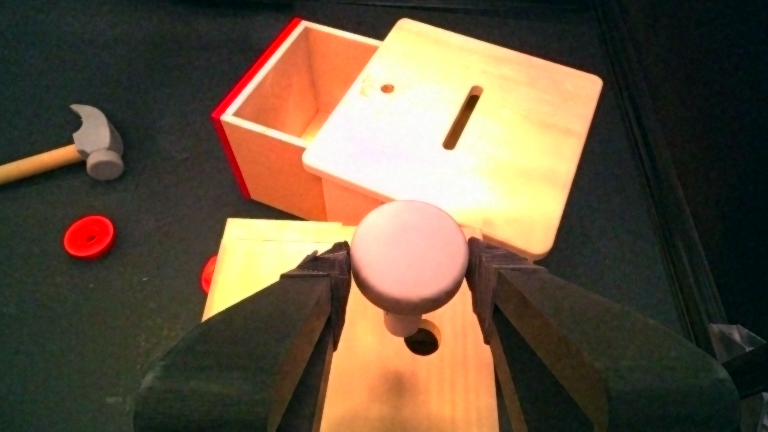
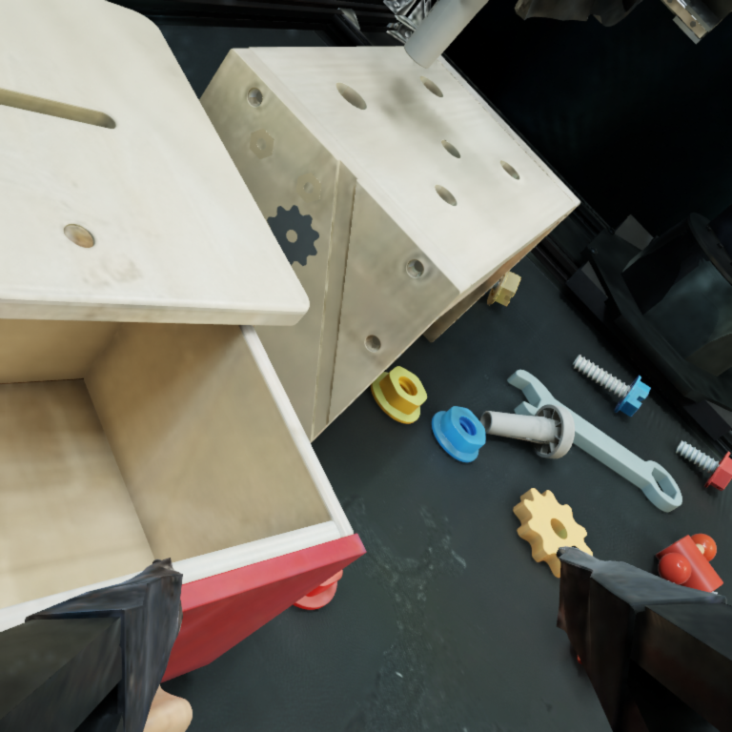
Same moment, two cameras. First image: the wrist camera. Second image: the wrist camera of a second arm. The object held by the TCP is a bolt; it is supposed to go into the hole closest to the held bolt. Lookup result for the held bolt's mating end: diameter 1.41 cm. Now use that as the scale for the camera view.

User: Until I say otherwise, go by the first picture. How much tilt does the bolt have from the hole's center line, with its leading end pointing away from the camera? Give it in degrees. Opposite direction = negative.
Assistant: -1
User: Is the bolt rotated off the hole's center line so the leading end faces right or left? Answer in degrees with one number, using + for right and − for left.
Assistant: 1
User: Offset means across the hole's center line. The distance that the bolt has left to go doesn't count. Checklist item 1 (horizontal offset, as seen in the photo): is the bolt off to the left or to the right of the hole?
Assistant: Left
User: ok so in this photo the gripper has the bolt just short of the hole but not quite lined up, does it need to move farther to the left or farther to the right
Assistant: farther to the right
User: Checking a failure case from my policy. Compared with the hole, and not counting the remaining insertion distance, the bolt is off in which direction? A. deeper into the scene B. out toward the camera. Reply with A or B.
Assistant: B
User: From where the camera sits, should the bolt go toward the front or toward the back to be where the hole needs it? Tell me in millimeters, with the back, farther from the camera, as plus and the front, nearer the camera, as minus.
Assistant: +6 mm
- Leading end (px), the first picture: [402, 320]
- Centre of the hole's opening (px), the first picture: [422, 336]
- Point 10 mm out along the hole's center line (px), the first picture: [424, 328]
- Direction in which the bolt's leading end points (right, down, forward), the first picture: [-0.01, 0.55, 0.83]
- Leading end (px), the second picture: [416, 57]
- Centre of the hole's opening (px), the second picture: [351, 95]
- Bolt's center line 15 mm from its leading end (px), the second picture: [440, 27]
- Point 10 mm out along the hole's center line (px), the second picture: [365, 77]
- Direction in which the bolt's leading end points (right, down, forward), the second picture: [-0.60, 0.58, 0.55]
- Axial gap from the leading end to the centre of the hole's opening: 30 mm
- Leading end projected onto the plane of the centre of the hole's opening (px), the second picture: [372, 112]
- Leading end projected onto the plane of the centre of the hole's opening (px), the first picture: [398, 345]
